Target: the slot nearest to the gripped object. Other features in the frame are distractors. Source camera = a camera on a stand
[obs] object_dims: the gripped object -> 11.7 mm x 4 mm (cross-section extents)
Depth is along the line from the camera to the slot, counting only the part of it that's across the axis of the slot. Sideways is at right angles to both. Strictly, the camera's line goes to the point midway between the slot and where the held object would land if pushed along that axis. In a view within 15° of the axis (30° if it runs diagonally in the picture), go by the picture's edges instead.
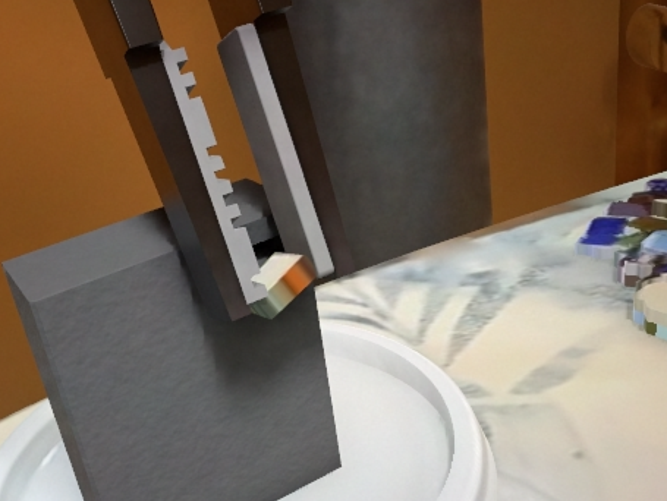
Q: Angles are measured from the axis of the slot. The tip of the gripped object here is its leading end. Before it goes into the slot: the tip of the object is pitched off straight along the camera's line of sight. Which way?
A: Away from the lens
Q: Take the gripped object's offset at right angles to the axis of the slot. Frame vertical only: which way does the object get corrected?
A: Toward the top
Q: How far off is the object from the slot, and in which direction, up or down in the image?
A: 4 mm down
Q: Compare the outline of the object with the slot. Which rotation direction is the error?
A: Counterclockwise
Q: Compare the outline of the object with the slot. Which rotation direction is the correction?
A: Clockwise
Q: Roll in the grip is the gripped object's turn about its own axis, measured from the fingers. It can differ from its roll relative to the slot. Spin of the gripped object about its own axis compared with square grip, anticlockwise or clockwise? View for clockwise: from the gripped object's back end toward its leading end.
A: Anticlockwise
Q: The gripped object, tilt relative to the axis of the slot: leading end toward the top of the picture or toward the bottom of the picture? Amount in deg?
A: Down, 8°
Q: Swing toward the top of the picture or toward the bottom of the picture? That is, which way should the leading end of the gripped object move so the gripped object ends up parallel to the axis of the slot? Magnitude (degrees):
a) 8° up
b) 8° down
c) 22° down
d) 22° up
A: a
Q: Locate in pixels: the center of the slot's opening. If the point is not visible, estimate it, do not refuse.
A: [256, 255]
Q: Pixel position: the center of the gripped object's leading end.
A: [259, 280]
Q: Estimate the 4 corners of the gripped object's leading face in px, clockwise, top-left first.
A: [230, 294], [275, 251], [288, 267], [243, 310]
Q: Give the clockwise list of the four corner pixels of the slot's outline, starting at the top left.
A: [225, 255], [283, 233], [286, 255], [230, 278]
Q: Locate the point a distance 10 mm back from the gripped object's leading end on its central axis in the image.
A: [279, 285]
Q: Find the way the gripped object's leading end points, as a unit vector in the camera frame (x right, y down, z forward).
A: [-0.33, -0.08, 0.94]
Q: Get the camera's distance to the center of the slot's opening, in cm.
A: 14.8 cm
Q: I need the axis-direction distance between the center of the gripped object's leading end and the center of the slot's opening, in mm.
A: 4 mm
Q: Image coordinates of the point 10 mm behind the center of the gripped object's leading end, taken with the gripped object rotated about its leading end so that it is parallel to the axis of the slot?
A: [287, 298]
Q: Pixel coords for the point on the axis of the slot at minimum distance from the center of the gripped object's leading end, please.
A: [267, 261]
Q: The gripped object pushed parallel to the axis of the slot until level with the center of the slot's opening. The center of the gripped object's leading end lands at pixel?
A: [249, 274]
